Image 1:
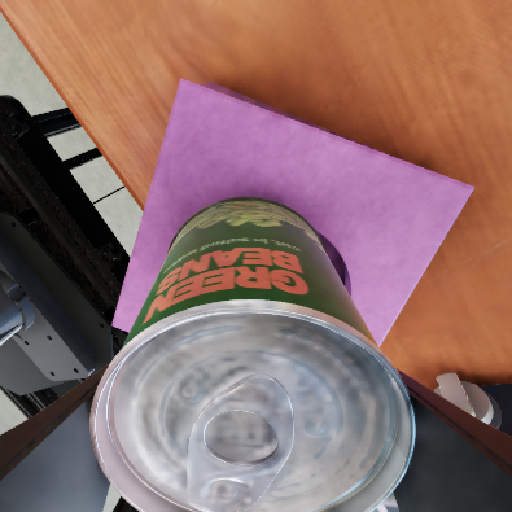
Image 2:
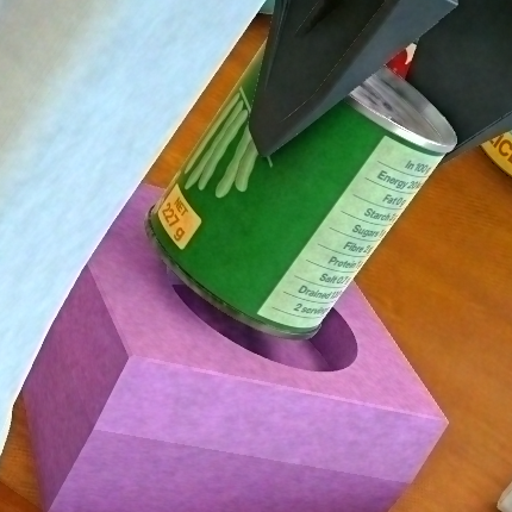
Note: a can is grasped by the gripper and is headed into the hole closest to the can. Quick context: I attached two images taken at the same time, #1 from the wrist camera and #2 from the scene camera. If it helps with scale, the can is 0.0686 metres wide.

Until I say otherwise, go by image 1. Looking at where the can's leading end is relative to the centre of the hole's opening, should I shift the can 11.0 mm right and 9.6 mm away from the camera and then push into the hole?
Not yet. Swing the can's tail end 7° left and 3° toward the camera, pivoting on its leading end. Then make that move, and slide it straight in.
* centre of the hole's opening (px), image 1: [268, 293]
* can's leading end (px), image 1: [246, 274]
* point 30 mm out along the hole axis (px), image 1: [264, 330]
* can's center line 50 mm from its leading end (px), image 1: [247, 353]
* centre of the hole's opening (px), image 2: [263, 306]
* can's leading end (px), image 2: [232, 272]
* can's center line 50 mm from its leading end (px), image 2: [316, 153]
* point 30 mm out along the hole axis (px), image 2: [303, 232]
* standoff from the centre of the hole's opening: 5.8 mm
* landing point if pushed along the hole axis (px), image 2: [224, 286]
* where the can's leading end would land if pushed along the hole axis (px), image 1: [247, 269]
